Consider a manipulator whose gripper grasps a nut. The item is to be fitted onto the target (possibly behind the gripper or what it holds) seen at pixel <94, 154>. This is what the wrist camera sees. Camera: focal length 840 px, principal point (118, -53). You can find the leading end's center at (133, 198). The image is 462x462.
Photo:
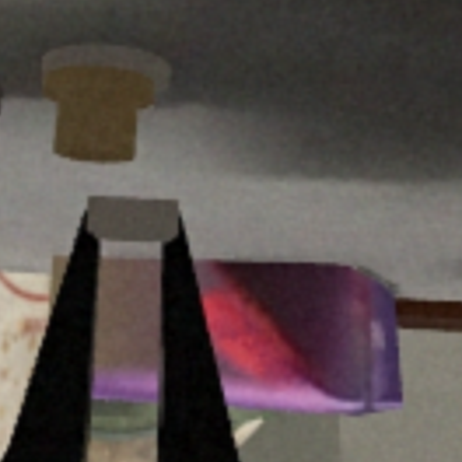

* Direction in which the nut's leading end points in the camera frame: [0.05, -0.95, 0.30]
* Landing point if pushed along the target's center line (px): (134, 170)
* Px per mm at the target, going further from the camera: 1.7
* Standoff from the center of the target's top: 3.5 mm
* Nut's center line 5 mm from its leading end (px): (131, 240)
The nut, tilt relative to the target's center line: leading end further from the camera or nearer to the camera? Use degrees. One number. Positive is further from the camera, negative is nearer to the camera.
-7.7
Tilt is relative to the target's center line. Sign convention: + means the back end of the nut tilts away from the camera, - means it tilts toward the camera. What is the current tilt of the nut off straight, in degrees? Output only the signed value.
+7.7
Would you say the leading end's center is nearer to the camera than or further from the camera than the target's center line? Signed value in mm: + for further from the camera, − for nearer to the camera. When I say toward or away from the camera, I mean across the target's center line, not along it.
8.3
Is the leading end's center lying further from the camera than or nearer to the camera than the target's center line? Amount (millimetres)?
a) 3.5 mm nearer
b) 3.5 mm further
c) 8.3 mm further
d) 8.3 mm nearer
c
